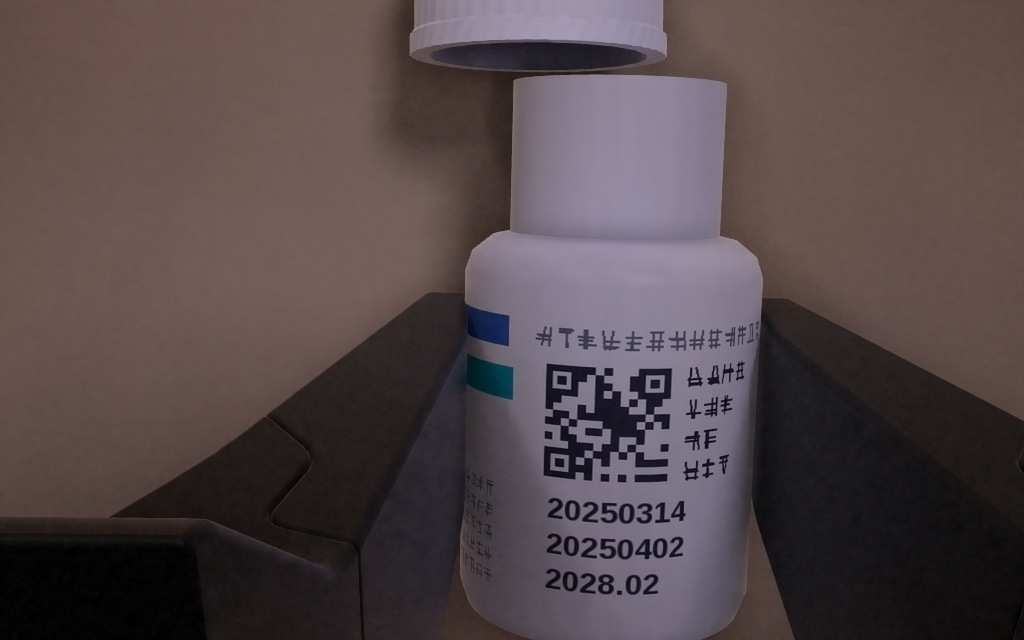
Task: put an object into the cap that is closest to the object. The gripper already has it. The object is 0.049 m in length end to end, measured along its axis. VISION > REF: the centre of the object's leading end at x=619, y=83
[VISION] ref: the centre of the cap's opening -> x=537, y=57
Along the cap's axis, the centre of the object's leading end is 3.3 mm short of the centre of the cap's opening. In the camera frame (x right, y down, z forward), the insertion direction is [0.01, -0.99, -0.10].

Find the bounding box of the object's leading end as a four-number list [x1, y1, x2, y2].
[513, 74, 726, 90]

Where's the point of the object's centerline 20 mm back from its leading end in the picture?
x=611, y=304

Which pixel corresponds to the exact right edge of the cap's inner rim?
x=647, y=57

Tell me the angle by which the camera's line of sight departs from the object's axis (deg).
86

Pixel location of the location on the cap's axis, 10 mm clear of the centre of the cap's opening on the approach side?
x=536, y=161

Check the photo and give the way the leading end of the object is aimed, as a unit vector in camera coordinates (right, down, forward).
[0.02, -0.99, -0.14]

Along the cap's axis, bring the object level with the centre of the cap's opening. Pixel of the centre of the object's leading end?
x=620, y=45

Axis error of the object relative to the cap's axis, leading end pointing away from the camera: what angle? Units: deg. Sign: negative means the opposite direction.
-2

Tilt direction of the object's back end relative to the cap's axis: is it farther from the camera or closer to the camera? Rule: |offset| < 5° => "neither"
neither

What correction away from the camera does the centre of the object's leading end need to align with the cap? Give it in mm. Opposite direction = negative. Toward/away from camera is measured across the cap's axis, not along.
8.4

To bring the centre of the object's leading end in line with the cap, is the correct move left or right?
left

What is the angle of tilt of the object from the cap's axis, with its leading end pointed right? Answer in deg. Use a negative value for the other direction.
1
